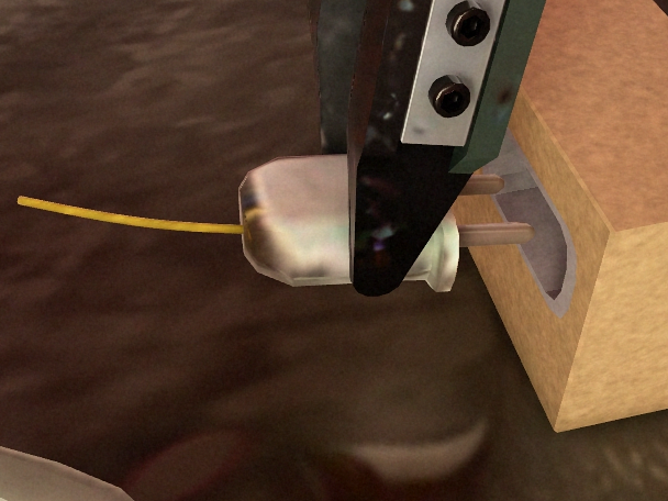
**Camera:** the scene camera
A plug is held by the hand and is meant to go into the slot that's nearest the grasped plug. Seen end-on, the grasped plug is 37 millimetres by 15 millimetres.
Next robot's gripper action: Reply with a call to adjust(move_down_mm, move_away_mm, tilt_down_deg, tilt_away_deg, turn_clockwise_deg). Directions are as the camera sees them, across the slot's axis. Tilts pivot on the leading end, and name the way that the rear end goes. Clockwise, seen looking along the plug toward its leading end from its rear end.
adjust(0.6, 14.4, 8, 1, 11)
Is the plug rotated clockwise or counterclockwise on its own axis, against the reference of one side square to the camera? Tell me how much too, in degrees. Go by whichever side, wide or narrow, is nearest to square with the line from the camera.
clockwise, 33 degrees
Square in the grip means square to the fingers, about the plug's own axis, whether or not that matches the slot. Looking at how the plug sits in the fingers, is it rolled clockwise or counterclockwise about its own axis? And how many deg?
counterclockwise, 1 degree
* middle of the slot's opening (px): [523, 208]
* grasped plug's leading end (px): [517, 206]
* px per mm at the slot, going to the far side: 1.7
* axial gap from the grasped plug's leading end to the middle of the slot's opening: 6.5 mm
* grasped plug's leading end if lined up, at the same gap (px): [493, 214]
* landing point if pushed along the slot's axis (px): [549, 200]
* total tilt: 8 degrees
